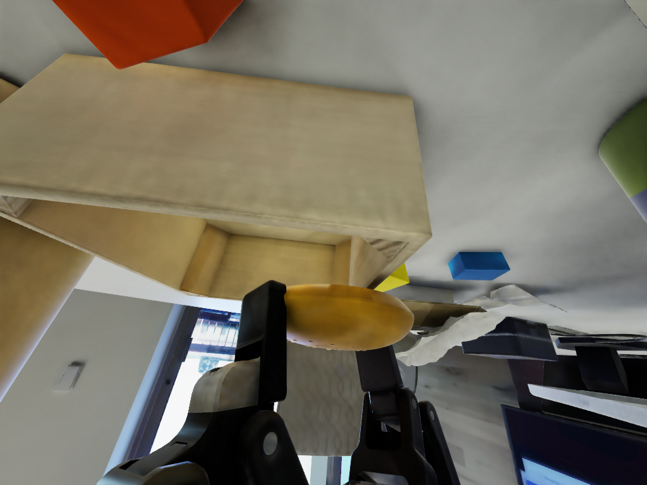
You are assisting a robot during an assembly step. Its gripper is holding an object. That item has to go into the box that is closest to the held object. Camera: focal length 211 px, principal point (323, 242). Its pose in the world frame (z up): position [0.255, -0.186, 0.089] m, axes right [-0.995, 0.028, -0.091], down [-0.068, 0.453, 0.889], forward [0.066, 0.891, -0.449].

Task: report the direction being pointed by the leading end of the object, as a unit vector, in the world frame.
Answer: [0.01, 0.01, -1.00]
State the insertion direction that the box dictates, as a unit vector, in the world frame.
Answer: [0.00, 0.00, -1.00]
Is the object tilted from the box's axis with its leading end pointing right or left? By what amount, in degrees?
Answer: left, 1 deg
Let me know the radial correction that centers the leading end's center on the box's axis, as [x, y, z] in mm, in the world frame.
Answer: [46.9, -1.5, 0.0]
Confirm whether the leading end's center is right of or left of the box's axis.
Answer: right
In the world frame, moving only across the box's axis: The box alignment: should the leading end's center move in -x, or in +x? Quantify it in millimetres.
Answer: +x, 46.9 mm
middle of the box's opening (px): (246, 280)
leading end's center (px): (334, 303)
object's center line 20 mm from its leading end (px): (332, 347)
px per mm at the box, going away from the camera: 0.6
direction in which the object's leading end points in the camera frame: [0.08, -0.89, 0.46]
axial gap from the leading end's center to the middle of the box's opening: 7.2 mm
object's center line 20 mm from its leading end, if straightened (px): (331, 347)
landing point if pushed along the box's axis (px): (335, 289)
